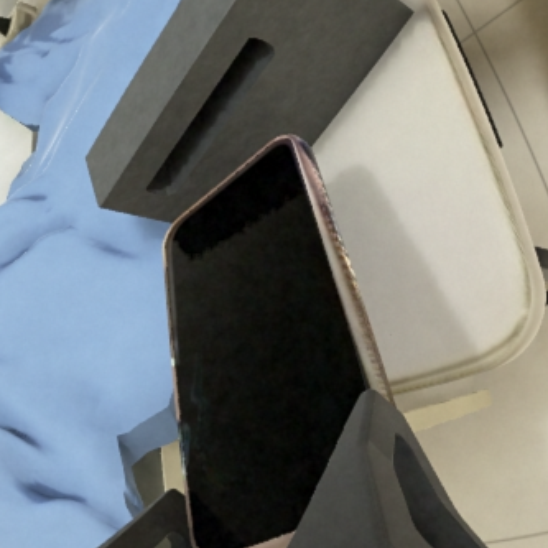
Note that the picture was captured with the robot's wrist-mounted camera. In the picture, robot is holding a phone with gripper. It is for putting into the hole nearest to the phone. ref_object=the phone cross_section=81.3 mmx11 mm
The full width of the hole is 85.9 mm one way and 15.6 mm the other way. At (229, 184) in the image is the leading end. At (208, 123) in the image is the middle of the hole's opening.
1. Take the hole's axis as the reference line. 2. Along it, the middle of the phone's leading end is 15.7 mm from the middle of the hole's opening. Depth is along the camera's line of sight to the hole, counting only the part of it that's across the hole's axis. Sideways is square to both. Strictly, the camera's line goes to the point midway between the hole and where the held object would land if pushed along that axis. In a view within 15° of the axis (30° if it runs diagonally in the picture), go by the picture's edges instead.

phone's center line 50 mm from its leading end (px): (245, 273)
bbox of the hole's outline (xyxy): [145, 39, 274, 194]
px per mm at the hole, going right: 2.4
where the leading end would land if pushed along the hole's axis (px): (217, 161)
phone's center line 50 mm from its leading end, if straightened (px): (278, 272)
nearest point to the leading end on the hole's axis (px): (221, 146)

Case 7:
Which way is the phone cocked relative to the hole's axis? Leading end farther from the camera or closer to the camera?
farther

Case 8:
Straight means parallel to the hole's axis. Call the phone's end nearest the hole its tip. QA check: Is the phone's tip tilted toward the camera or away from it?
The tip is tilted 9° away from the camera.

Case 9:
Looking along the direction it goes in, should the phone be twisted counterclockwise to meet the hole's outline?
Yes.

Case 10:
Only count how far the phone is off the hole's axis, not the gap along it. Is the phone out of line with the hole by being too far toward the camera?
No

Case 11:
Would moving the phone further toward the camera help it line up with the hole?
Yes

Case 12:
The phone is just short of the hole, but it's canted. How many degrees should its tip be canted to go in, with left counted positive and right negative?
+12°

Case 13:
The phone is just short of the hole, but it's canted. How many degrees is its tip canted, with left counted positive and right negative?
-12°
